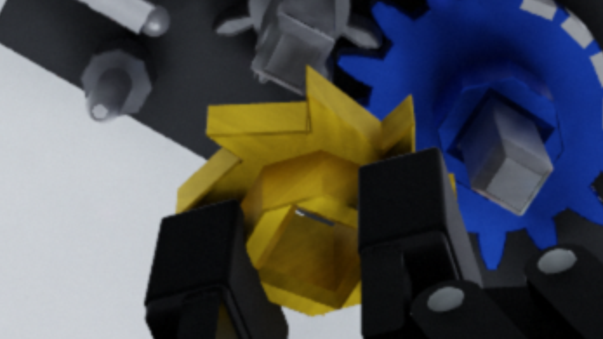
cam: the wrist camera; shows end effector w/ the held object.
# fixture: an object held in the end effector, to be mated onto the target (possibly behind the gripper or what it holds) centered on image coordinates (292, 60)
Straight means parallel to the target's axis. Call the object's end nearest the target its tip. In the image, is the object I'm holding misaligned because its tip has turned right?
No
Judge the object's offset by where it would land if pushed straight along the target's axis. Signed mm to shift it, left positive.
3.3 mm
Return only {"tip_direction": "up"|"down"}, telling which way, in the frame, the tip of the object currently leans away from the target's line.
{"tip_direction": "up"}
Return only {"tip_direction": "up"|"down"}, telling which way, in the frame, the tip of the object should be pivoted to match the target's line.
{"tip_direction": "down"}
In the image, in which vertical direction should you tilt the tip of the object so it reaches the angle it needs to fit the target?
Down
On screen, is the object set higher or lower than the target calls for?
lower
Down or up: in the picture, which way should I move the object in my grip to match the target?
up
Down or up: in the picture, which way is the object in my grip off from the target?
down
